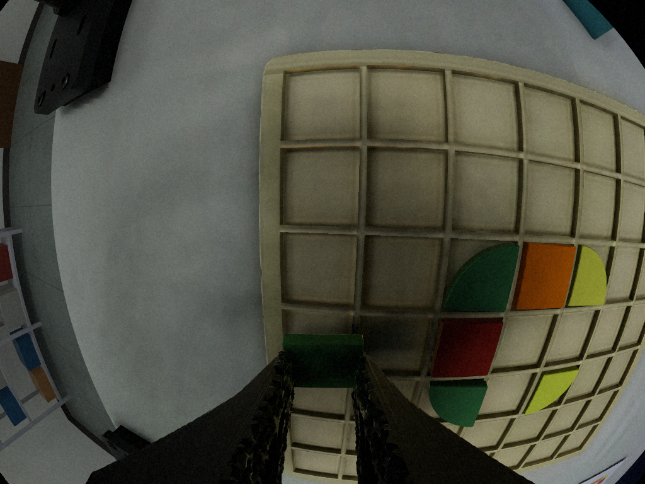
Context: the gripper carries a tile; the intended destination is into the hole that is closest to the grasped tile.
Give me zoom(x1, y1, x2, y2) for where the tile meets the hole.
zoom(220, 240, 390, 410)
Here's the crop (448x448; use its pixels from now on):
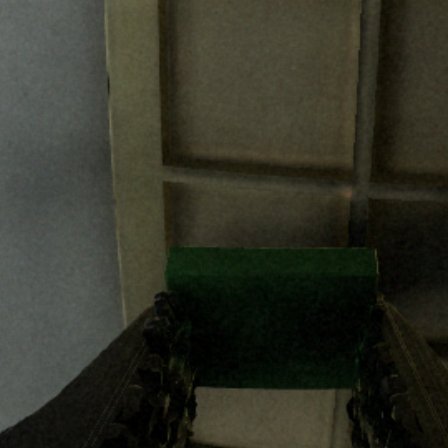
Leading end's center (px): (274, 311)
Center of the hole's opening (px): (253, 270)
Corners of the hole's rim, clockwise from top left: (161, 178), (351, 196), (340, 351), (169, 330)
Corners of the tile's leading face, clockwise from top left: (168, 244), (376, 245), (364, 363), (189, 361)
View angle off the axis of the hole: 34°
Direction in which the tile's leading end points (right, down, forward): [0.04, -0.45, 0.89]
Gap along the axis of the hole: 10.1 mm
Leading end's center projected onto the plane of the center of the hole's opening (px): (286, 272)
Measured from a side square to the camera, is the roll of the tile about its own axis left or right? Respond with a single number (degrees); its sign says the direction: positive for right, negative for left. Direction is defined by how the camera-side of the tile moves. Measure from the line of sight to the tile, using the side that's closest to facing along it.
-3
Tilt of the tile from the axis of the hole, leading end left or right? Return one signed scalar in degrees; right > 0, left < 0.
-12
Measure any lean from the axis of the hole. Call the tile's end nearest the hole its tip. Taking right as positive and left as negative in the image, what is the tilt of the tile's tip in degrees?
-12°
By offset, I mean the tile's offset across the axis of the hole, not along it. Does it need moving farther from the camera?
Yes.
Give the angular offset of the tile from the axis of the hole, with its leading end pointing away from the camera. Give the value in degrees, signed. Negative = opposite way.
-13
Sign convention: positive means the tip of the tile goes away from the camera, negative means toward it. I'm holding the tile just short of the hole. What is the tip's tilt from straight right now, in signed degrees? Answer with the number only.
-13
